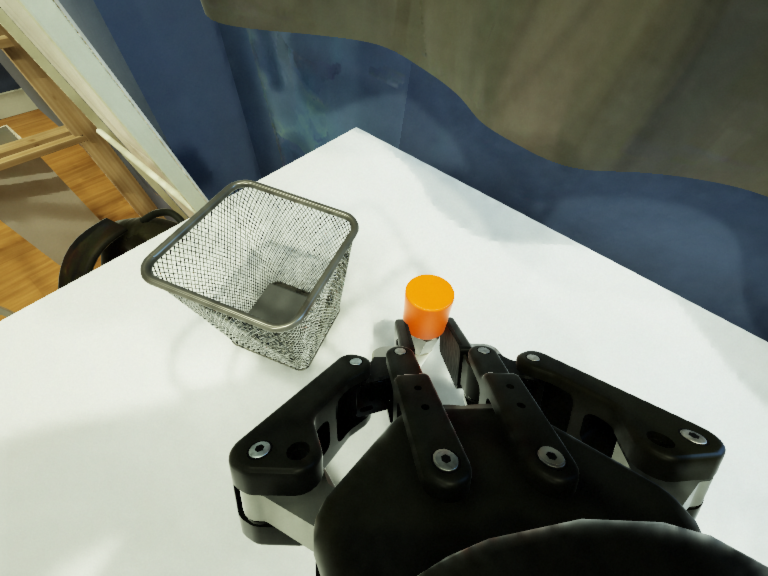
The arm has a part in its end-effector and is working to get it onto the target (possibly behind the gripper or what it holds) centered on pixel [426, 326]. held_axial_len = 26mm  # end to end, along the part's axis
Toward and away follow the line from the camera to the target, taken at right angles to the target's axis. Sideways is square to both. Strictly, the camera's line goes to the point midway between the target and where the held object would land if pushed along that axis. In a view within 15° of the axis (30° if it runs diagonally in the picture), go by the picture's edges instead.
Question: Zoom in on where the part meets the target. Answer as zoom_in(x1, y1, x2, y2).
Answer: zoom_in(370, 280, 470, 380)
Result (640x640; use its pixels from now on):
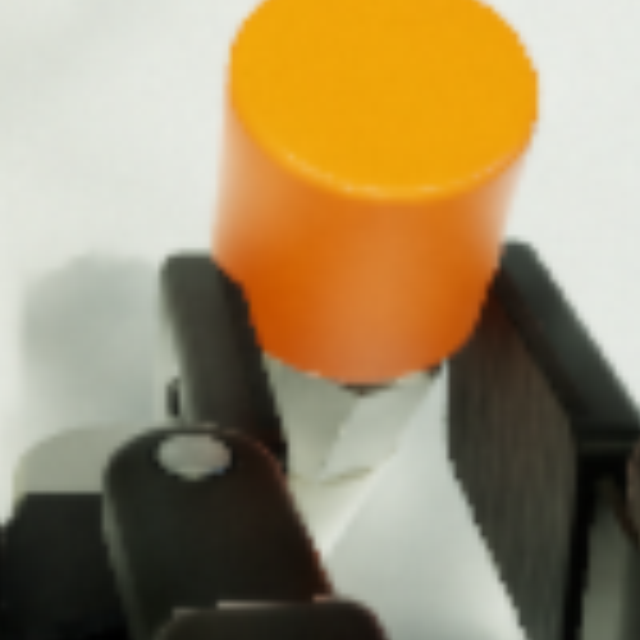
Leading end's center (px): (347, 268)
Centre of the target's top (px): (362, 296)
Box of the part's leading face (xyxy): [209, 159, 486, 388]
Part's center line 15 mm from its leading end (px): (367, 162)
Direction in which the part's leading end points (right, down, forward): [0.00, 0.66, 0.75]
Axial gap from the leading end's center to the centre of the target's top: 4.9 mm
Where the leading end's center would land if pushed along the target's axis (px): (336, 293)
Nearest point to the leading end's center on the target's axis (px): (375, 271)
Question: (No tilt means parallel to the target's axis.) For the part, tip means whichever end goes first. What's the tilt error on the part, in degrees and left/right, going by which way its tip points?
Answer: 8° right
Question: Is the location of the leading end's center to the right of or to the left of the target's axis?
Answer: Left
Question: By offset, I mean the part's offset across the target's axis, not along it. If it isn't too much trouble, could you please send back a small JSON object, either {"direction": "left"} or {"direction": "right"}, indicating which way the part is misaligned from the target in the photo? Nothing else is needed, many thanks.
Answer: {"direction": "left"}
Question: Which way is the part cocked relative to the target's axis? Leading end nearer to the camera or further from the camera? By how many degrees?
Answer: 5 degrees nearer
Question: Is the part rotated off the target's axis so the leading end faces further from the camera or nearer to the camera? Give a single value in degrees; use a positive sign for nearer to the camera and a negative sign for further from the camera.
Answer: 5
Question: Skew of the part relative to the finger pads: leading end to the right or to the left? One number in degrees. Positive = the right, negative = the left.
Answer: 1
